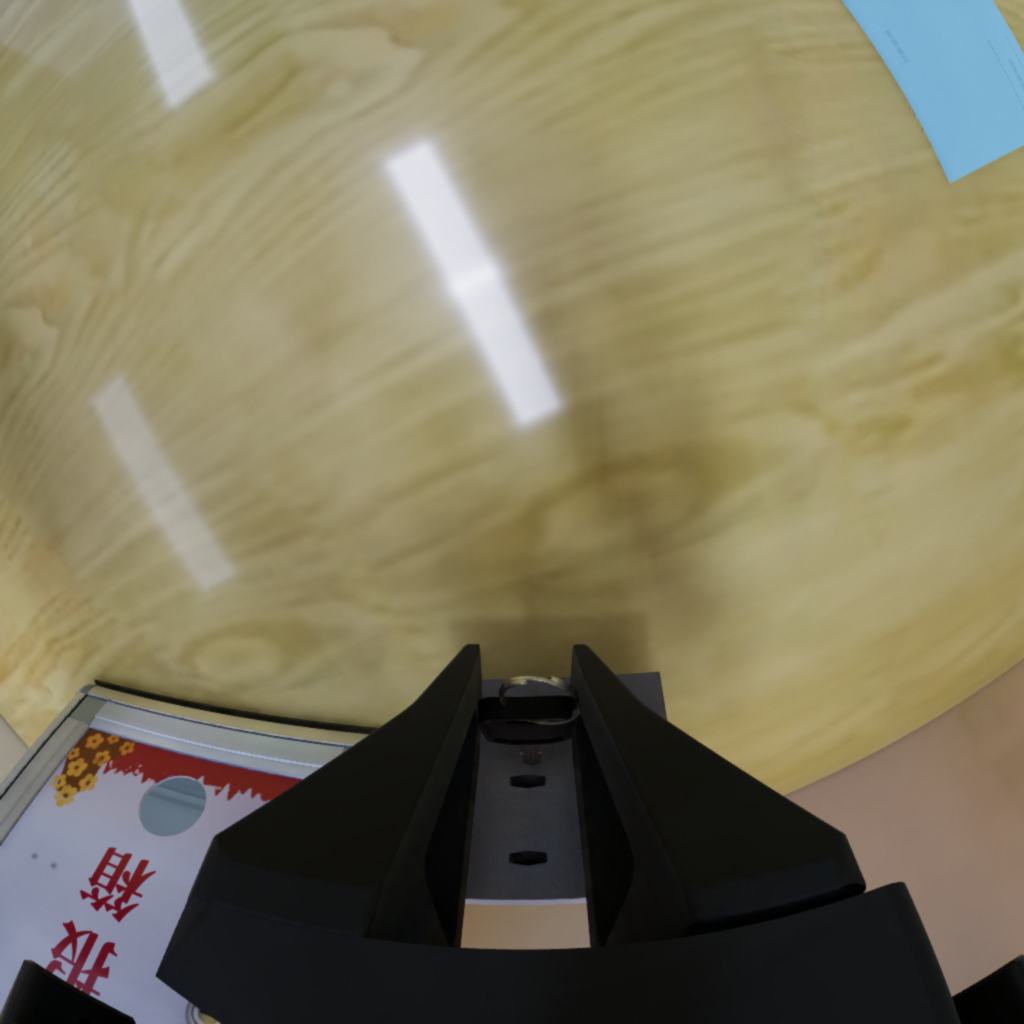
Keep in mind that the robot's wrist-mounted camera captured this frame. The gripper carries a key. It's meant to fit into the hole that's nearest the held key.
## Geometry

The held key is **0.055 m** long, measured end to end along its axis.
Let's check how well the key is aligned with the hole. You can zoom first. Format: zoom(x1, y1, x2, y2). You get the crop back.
zoom(500, 710, 600, 810)
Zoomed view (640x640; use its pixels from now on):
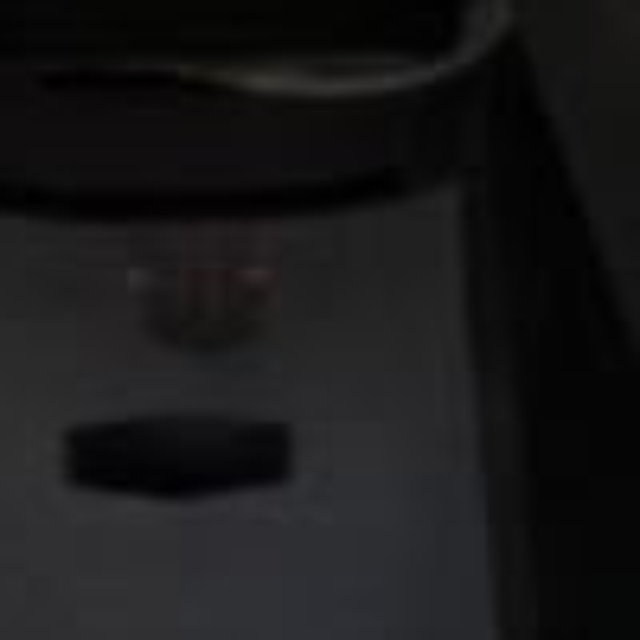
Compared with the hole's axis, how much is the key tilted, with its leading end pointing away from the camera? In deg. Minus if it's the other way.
2.0
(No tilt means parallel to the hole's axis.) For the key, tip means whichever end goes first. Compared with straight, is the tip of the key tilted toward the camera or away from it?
The tip is tilted 2.0° away from the camera.
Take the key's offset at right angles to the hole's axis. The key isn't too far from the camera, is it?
Yes, it is.
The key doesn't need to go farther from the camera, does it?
No, it doesn't.
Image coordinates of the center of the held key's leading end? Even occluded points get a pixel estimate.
(205, 342)
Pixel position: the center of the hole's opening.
(177, 455)
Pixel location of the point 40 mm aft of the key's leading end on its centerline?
(169, 19)
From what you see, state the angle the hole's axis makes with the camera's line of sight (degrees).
16.0°
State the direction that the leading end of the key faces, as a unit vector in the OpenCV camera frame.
[0.06, 0.69, 0.72]
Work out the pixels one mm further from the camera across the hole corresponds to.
21.3
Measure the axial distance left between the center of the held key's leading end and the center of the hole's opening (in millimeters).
1.8 mm
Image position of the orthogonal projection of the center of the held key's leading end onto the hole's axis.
(175, 444)
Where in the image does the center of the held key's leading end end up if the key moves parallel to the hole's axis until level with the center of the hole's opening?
(206, 354)
